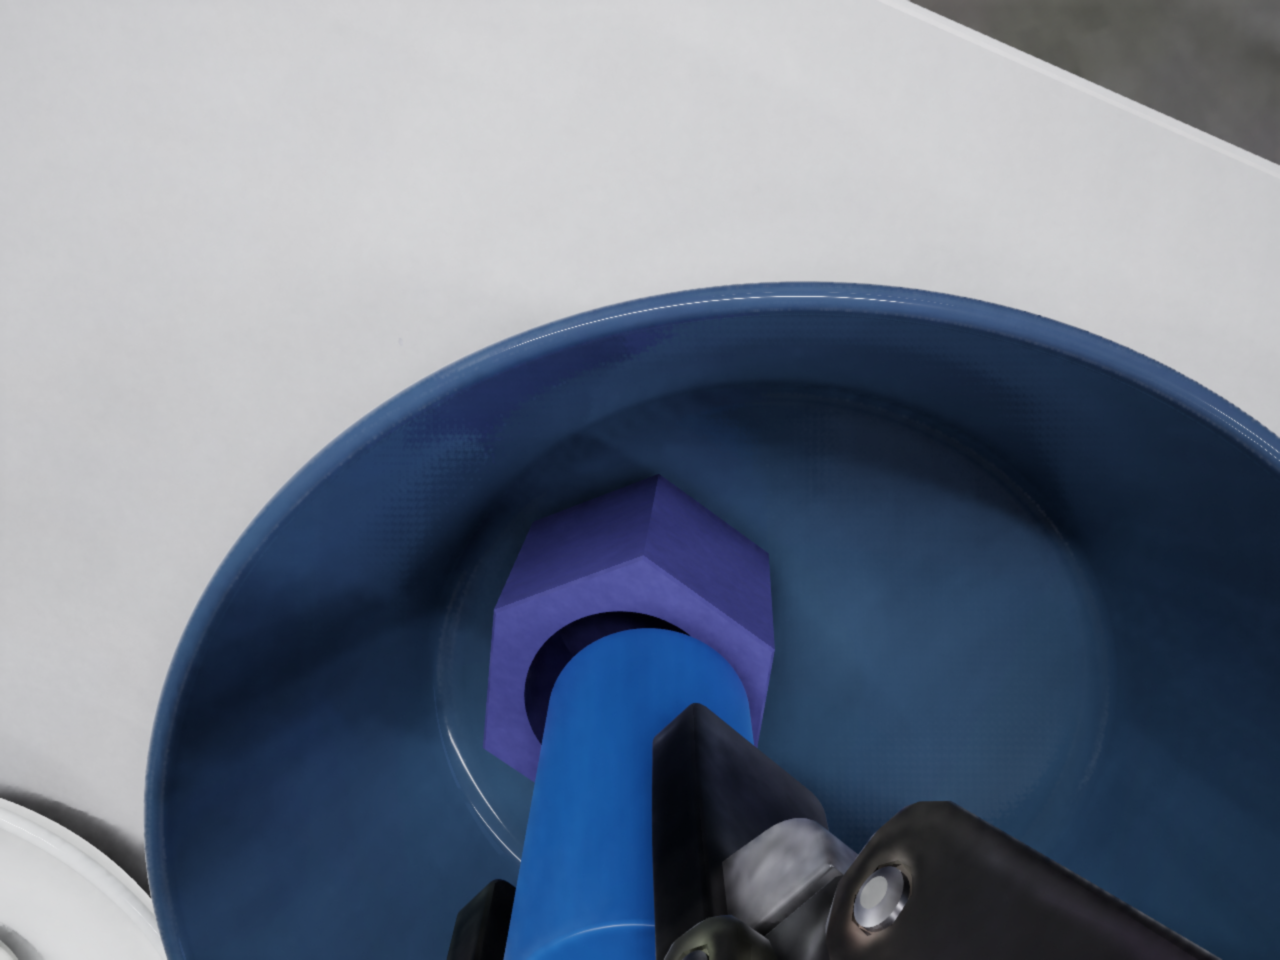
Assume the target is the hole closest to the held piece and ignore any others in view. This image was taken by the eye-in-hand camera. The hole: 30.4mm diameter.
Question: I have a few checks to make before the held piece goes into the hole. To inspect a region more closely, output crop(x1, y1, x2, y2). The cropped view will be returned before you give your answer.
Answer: crop(300, 340, 920, 960)
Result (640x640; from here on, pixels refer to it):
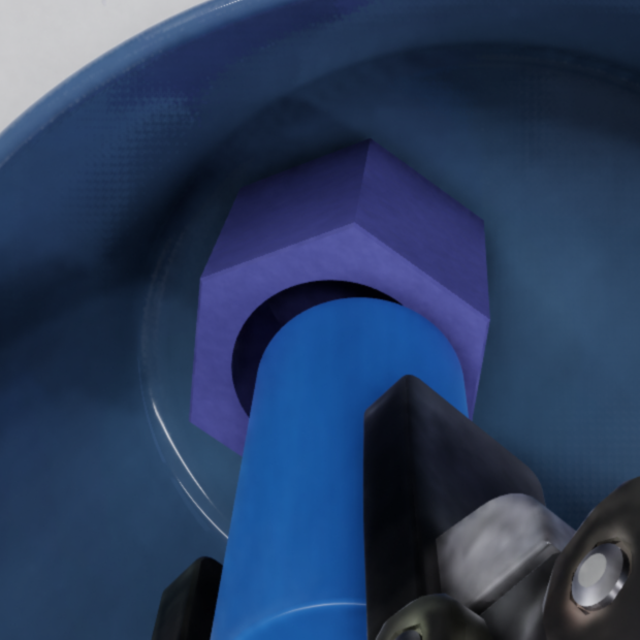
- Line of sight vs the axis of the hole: 31 degrees
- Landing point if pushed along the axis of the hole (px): [361, 377]
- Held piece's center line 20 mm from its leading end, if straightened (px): [348, 471]
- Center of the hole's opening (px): [334, 373]
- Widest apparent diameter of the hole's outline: 209 px
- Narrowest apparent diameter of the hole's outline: 180 px
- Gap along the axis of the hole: 2.7 mm
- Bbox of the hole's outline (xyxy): [232, 280, 438, 462]
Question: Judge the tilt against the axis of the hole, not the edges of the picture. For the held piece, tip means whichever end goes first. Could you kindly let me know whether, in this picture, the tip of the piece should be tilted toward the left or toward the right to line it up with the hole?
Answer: The tip should be tilted toward the right.
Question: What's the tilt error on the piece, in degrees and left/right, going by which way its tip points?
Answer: 3° left
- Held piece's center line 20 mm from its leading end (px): [357, 473]
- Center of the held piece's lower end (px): [360, 387]
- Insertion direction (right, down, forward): [0.08, -0.34, 0.94]
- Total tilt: 3 degrees
